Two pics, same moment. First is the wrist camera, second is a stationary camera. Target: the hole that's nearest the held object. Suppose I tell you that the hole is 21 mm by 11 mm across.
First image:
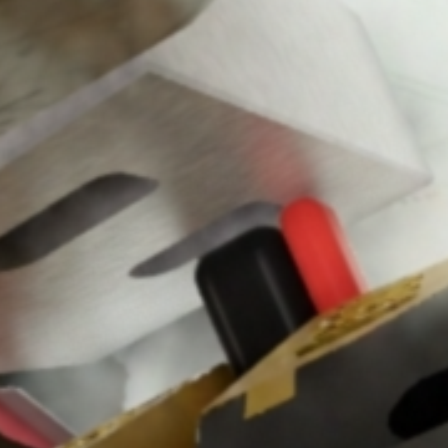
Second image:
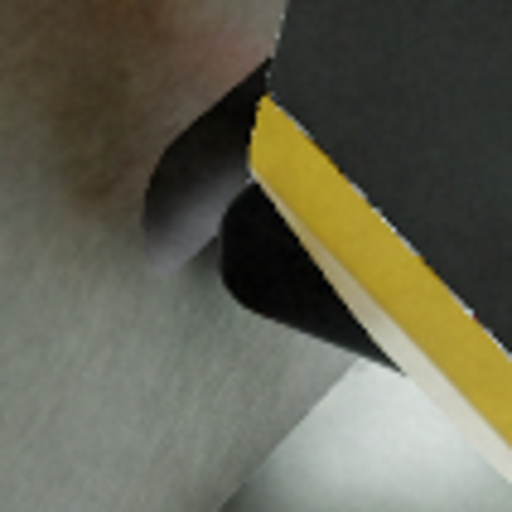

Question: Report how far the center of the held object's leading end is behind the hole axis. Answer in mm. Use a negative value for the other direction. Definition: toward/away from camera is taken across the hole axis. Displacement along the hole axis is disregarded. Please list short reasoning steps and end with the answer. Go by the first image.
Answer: The first image: leading end at [256, 227], hole at [203, 241]
The second image: leading end at [276, 187], hole at [233, 154]
Let g be the gap along the axis, d the offset away from the first image's camera, and s the offset to the right in the first image
s ≈ 7.0 mm
In the first image it looks 1.0 mm out along the axis: 0.97 g + 0.25 d - 0.01 s = 1.0
In the second image it looks 1.0 mm across the axis (down is positive): 0.94 d - 0.35 s = 1.0
Solving: g = 0.2 mm, d = 3.7 mm
So: 3.7
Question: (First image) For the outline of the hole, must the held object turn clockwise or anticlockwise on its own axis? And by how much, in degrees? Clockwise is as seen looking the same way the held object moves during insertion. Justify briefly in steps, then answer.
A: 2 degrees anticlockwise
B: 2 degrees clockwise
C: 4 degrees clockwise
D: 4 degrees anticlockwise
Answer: Across its leading end, its midline runs from [196, 259] to [319, 193]
Matched to the hole, that would run from [199, 260] to [318, 193]
So it's rolled about 4° clockwise
So: D
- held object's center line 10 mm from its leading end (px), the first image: [287, 297]
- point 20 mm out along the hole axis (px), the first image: [264, 388]
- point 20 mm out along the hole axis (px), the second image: [486, 262]
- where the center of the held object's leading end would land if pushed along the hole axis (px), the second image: [274, 186]
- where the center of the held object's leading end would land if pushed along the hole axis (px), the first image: [256, 226]
